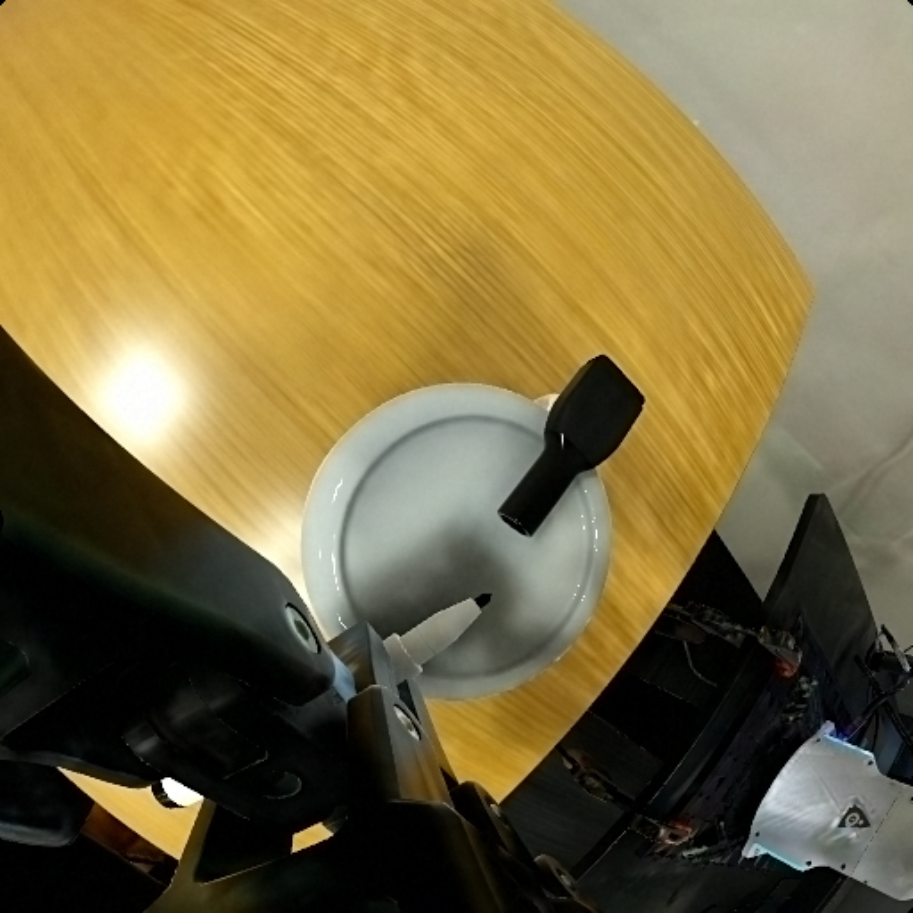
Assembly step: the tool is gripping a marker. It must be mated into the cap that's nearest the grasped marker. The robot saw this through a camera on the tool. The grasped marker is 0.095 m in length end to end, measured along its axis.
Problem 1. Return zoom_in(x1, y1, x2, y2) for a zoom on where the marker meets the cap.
zoom_in(350, 420, 660, 730)
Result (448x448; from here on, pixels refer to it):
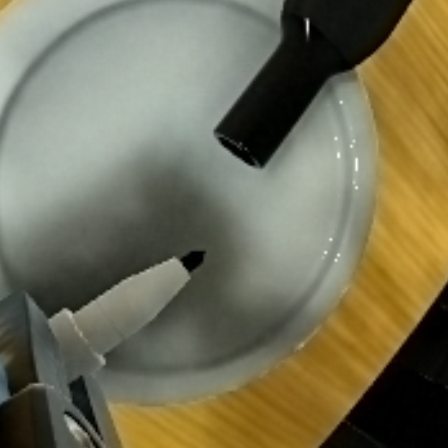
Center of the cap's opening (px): (236, 151)
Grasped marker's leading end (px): (205, 250)
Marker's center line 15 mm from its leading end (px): (120, 312)
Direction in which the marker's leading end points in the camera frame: [0.81, -0.54, 0.23]
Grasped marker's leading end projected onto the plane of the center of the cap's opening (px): (268, 168)
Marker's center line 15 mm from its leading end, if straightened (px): (140, 331)
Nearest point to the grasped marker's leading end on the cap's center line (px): (176, 229)
